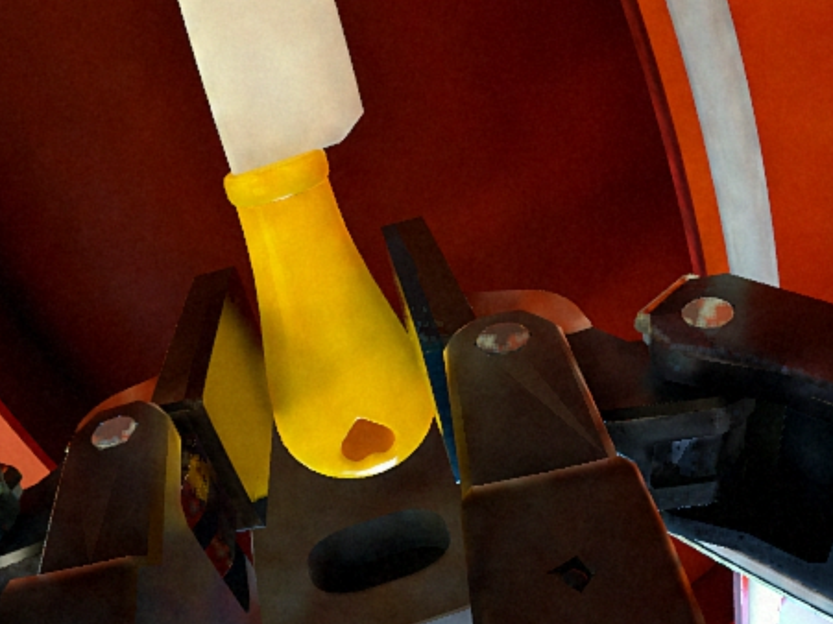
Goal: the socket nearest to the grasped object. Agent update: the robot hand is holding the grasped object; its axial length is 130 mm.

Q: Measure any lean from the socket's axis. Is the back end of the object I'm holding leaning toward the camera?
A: No.
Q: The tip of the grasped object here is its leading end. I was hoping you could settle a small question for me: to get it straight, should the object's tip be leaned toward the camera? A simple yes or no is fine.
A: No
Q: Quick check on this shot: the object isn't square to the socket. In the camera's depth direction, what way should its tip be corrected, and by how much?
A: Away from the camera, 2°
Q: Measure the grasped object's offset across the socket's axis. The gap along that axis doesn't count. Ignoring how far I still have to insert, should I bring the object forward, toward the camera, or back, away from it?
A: I should bring it forward.
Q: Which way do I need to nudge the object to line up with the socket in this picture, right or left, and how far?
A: Left, 5.1 mm
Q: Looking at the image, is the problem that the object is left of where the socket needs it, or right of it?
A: It's right of it.
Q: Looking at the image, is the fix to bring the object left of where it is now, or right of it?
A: The fix is to bring it left.
